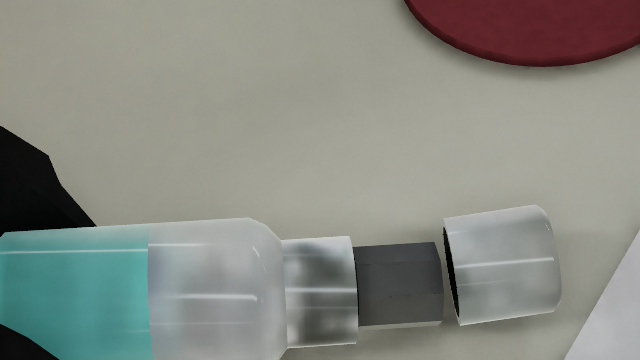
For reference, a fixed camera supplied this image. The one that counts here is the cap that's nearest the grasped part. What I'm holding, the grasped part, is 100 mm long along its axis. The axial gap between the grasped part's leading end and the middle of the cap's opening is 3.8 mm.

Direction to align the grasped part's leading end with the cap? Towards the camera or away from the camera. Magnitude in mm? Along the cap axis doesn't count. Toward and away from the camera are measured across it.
Hard to tell from this view: somewhere between 12.0 mm towards and 3.0 mm away. A closer look or another angle would help.
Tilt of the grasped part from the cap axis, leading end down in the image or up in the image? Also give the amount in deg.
Down, 5°
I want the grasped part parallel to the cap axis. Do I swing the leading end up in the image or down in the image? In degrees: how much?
Up, 5°
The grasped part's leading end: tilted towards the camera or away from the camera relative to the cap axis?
Away
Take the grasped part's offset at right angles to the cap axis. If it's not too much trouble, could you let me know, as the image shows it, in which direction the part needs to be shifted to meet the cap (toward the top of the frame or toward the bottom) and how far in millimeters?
Toward the top of the frame, 2.2 mm
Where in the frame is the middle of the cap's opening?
(451, 271)
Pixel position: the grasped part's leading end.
(435, 283)
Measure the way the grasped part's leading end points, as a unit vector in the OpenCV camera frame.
[1.00, -0.06, 0.07]
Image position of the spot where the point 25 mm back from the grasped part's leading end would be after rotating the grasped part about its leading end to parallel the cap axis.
(330, 299)
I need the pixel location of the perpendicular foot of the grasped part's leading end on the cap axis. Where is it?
(434, 274)
